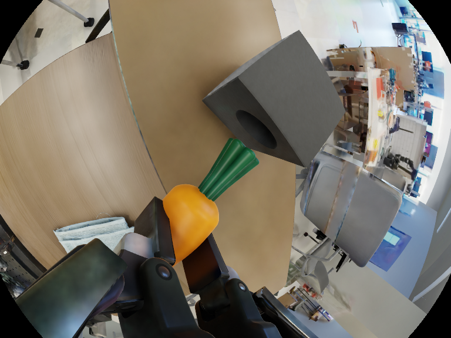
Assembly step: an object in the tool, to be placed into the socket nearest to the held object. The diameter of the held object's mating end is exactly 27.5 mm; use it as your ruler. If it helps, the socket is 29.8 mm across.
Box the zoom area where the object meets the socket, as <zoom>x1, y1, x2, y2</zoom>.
<zoom>150, 70, 360, 280</zoom>
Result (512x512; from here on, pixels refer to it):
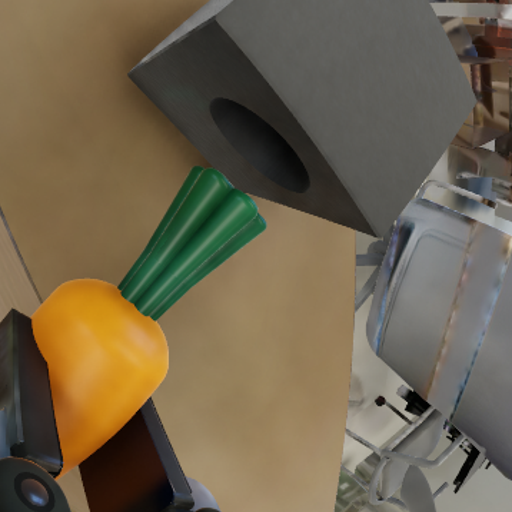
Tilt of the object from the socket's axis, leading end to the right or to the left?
Left
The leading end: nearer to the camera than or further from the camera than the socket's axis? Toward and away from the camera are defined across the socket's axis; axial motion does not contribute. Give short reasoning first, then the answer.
Leading end at (234, 191), socket at (258, 146)
Gap along the axis ≈ 12.1 mm
Pushed straight in, it lands at (271, 151)
Its miss has a component of 5.2 px nearer to the camera
Scale that way ≈ 1.44 px/mm
Offset = 5.2 / 1.44 = 3.6 mm
Answer: Nearer
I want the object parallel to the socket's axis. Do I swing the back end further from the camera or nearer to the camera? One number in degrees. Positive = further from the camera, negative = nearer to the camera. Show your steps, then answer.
If it were straight, the object would be seen about 78° from end-on
It's seen about 78° from end-on
Its back end leans 78 - 78 = 0°
Answer: 0
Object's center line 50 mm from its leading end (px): (81, 367)
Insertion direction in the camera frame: [0.68, -0.73, 0.04]
